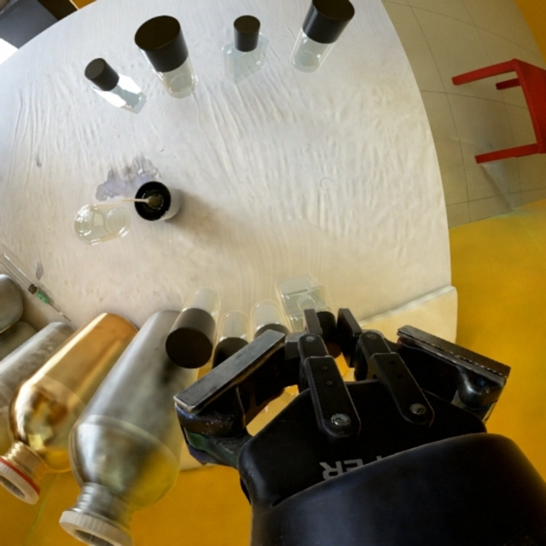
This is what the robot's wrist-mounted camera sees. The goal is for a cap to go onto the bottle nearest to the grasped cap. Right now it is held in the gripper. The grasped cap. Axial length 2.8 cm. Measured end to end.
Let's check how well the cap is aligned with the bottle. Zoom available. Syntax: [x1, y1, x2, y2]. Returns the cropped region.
[280, 280, 380, 380]
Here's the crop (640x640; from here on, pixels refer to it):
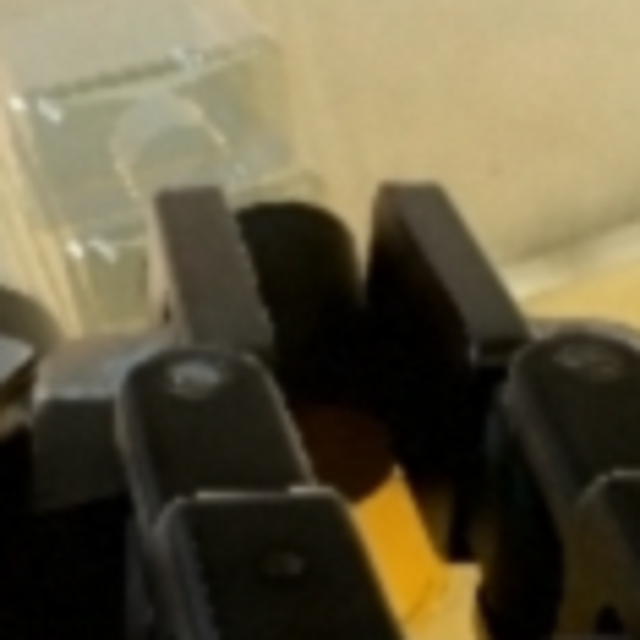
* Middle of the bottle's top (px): [182, 174]
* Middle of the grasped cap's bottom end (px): [270, 265]
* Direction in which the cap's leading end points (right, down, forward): [0.00, -0.58, 0.81]
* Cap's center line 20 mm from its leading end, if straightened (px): [327, 347]
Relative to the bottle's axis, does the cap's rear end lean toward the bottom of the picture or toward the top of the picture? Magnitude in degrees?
Down, 22 degrees
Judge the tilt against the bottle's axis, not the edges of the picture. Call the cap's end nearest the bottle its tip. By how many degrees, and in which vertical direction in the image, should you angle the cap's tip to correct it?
22° down
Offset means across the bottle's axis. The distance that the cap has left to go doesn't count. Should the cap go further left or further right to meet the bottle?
left
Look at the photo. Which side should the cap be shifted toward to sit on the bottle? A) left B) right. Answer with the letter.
A
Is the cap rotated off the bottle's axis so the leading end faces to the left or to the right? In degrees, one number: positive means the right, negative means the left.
+6
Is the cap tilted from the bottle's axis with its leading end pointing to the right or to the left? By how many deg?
Right, 6 degrees
